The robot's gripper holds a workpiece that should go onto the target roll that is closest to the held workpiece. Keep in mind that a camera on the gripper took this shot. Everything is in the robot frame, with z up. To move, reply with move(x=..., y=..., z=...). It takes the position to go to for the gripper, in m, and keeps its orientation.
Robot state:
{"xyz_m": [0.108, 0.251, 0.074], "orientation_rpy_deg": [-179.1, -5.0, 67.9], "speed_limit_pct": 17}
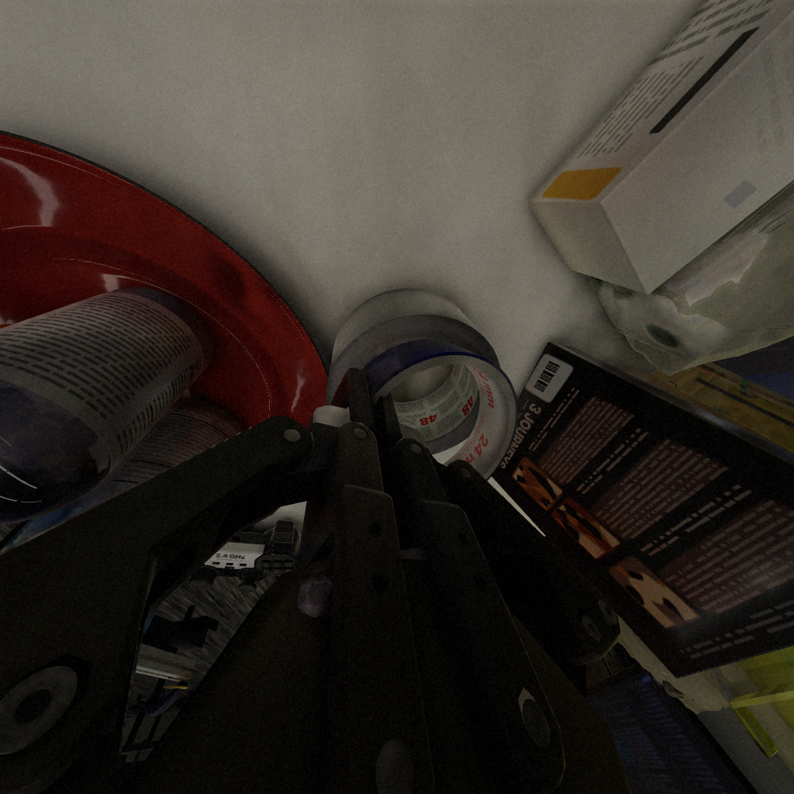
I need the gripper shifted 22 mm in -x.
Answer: move(x=0.086, y=0.251, z=0.074)
